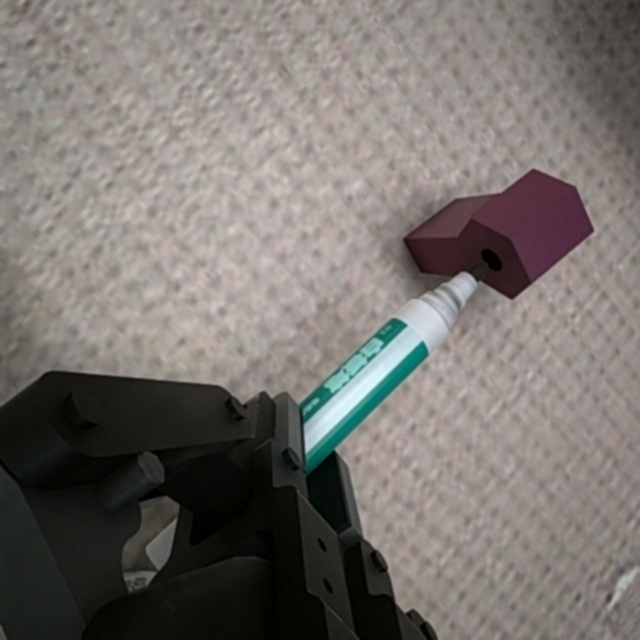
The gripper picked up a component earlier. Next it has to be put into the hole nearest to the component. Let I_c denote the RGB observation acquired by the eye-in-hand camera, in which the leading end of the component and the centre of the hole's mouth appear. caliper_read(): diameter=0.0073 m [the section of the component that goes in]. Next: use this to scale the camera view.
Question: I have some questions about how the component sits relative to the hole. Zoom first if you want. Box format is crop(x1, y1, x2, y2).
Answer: crop(410, 220, 530, 340)
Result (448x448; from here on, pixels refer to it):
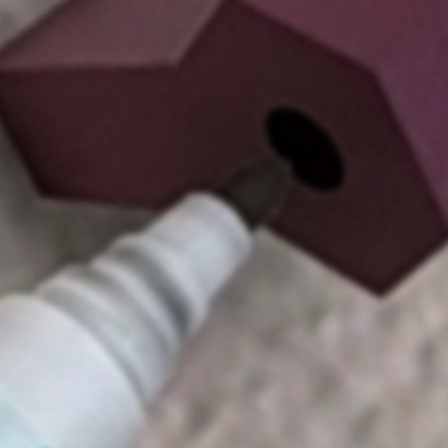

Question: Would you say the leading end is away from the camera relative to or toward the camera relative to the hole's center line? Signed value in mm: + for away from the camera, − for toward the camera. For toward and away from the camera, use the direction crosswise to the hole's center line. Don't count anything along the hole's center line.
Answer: -0.5

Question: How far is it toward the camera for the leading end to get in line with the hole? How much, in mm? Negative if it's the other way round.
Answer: -0.5

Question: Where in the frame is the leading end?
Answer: (283, 163)

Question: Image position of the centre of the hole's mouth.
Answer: (304, 149)

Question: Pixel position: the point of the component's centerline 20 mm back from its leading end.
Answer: (125, 315)

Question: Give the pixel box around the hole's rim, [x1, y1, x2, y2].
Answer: [265, 106, 344, 191]

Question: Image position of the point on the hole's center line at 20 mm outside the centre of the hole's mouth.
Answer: (135, 286)

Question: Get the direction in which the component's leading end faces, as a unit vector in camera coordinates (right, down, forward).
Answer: [0.72, -0.64, 0.27]

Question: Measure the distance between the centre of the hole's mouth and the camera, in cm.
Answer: 20.3 cm

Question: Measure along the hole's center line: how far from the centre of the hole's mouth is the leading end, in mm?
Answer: 2.7 mm

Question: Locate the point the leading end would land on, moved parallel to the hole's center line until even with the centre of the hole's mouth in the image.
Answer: (305, 145)

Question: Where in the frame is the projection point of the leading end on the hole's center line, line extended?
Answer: (282, 167)
